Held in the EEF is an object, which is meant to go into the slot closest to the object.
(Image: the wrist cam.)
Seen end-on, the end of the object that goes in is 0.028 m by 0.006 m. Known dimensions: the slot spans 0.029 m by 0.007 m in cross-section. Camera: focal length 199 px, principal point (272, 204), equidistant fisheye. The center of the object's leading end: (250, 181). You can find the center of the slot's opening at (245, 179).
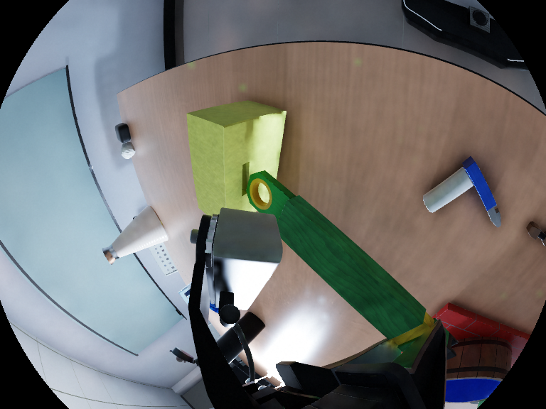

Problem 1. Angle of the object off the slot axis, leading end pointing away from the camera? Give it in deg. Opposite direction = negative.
+1

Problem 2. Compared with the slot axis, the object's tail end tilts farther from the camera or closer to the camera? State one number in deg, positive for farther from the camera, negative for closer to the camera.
-1

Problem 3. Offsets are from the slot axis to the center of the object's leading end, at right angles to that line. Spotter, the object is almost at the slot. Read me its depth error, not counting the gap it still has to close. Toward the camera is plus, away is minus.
+3.0 mm

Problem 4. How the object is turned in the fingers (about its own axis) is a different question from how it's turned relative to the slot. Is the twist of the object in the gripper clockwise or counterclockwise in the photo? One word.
clockwise

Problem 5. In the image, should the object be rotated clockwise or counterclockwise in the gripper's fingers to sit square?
counterclockwise

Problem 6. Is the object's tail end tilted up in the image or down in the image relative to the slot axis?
Down

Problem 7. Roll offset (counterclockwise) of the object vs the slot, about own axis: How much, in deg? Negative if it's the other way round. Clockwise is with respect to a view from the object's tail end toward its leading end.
-8

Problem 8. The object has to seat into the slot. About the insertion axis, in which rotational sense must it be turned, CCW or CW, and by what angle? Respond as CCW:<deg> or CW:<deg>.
CCW:8

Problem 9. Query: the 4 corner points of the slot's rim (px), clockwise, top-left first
(242, 164), (249, 161), (248, 192), (241, 196)

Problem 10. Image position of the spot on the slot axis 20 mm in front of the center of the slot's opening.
(265, 191)

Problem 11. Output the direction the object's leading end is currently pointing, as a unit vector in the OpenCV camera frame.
[-0.67, -0.62, 0.42]

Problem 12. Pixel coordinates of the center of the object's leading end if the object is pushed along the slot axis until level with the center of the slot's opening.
(243, 177)
